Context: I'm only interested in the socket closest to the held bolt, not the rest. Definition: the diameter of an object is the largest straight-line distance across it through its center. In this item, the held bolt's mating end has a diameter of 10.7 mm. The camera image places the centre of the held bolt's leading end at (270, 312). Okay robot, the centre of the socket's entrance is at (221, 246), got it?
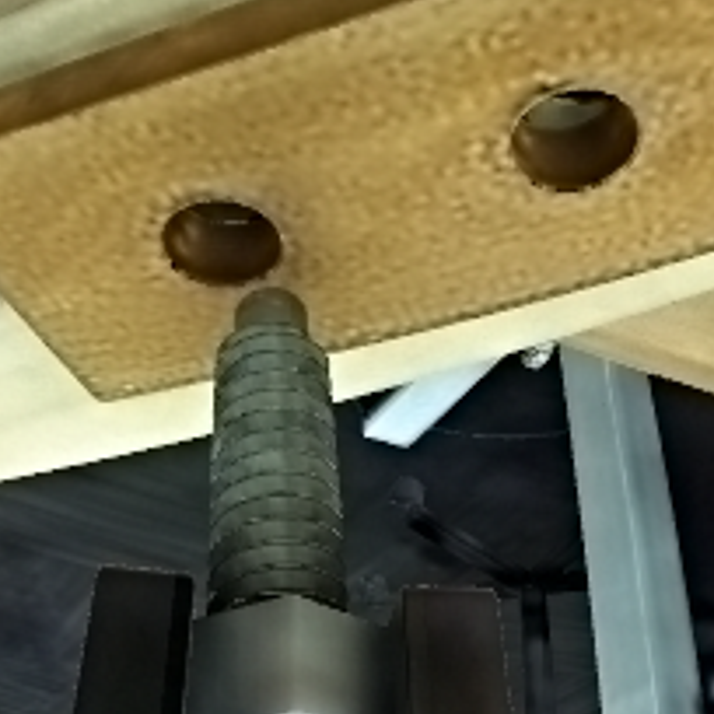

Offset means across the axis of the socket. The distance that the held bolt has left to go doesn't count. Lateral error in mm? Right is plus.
5.6 mm
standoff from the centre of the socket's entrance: 4.6 mm
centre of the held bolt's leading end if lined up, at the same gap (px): (217, 279)
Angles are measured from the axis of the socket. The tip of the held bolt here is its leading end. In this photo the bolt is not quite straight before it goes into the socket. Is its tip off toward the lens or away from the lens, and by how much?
Away from the lens, 10°
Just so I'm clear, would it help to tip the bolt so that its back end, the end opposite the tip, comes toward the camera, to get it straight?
No
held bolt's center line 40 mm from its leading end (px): (279, 653)
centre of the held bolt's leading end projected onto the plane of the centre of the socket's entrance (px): (273, 279)
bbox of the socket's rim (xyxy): [161, 203, 281, 285]
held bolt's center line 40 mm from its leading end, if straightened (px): (242, 688)
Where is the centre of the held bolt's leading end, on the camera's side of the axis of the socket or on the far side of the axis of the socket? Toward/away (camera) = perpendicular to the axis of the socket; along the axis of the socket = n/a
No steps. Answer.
far side
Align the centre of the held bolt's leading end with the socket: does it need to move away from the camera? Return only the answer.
no
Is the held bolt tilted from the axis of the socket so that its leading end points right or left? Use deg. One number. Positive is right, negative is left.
-3
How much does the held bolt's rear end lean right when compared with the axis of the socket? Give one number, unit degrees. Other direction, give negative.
3
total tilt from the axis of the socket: 10 degrees
